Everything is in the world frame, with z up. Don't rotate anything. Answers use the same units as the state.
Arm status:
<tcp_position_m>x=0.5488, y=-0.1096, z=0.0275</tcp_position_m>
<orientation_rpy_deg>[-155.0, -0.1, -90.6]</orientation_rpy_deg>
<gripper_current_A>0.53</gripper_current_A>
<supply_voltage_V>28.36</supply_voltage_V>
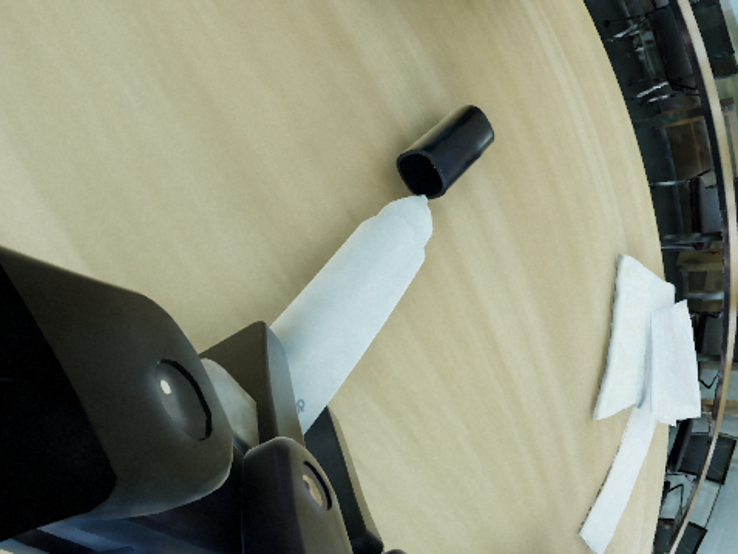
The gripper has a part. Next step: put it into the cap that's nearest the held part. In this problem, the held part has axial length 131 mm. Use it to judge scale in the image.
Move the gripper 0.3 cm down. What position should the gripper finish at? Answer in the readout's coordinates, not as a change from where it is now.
x=0.5488, y=-0.1096, z=0.0245
